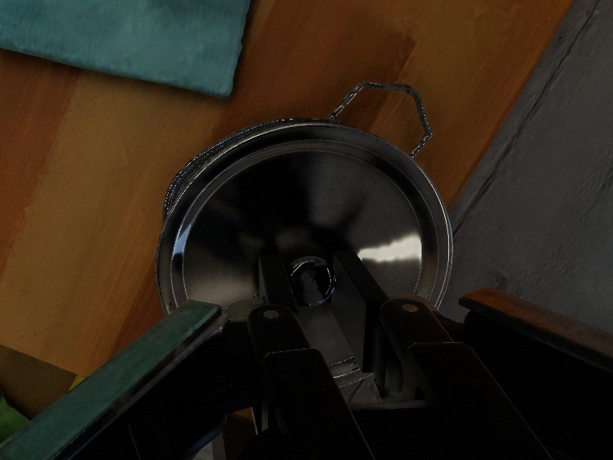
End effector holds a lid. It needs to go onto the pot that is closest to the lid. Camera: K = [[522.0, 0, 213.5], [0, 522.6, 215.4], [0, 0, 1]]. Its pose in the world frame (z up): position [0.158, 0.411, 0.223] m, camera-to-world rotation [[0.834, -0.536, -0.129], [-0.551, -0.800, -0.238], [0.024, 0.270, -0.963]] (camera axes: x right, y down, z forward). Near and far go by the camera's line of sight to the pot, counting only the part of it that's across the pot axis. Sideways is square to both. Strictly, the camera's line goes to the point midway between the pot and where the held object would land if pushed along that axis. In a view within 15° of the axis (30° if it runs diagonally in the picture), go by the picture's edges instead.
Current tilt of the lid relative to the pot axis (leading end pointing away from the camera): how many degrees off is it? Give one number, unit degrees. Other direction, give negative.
-4
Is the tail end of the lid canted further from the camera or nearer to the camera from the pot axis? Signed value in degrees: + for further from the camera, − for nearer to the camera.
+4
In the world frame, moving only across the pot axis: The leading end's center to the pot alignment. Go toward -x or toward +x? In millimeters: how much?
0.9 mm +x
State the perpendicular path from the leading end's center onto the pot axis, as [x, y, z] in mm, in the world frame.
[0.9, -0.7, 0.0]
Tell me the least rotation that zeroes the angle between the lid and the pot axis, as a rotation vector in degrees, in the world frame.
[-4, 2, 0]
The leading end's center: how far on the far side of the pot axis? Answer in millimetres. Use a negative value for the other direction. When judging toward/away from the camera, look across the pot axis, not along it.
-0.6
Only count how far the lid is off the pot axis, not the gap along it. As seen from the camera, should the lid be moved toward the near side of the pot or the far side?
far
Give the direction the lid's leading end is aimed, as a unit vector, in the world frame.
[0.04, 0.06, -1.00]
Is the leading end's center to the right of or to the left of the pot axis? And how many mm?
0.9 mm left
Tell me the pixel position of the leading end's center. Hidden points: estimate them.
[302, 267]
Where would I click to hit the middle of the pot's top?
[292, 242]
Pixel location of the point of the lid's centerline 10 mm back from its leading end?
[308, 281]
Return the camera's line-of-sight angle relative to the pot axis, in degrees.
21
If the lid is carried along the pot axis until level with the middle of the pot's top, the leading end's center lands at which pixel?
[289, 242]
